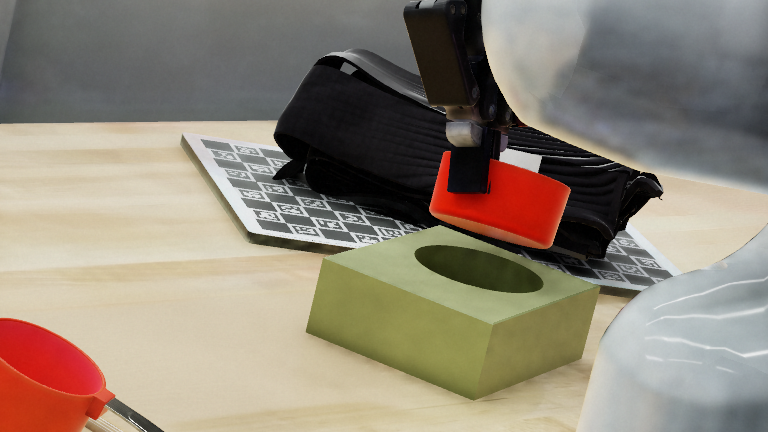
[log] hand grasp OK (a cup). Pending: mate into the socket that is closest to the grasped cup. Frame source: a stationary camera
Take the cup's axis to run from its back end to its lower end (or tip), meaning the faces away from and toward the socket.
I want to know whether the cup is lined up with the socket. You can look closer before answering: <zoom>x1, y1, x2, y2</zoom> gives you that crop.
<zoom>350, 90, 610, 350</zoom>
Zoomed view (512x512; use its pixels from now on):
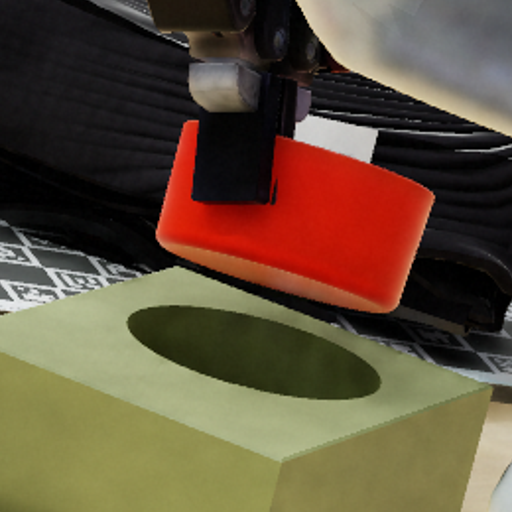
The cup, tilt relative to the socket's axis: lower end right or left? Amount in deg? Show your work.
Lower end at (274, 278)
30 mm back along its center line: (304, 176)
If it were straight, that would be at (299, 177)
The difference has a component of 4.4 px right
At about 3.58 px/mm, that's 4.4 / 3.58 = 1.2 mm
Its back end leans asin(1.2 / 30) = 2° that way, so its lower end points left
=> left, 2°
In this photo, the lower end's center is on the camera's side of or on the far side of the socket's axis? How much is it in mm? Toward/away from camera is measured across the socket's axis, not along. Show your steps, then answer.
Lower end at (274, 278), socket at (254, 351)
Gap along the axis ≈ 19.7 mm
Pushed straight in, it lands at (257, 344)
Its miss has a component of 8.1 px away from the camera
Scale that way ≈ 0.97 px/mm
Offset = 8.1 / 0.97 = 8.4 mm
=> far side, 8.4 mm
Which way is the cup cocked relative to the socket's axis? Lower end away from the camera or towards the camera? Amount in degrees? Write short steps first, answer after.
If it were straight, the cup would be seen about 75° from end-on
It's seen about 95° from end-on
Its back end leans 95 - 75 = 20° away from the camera, so its lower end points towards the camera
=> towards, 20°
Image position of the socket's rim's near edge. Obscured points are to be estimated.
(245, 387)
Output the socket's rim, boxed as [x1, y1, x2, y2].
[126, 305, 380, 399]
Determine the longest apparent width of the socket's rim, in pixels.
261 px
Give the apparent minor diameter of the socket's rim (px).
71 px
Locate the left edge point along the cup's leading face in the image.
(155, 243)
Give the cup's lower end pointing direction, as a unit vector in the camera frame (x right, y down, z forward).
[-0.29, 0.95, -0.08]
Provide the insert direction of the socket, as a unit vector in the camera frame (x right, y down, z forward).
[-0.23, 0.94, 0.26]
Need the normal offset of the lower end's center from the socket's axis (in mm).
8.3 mm
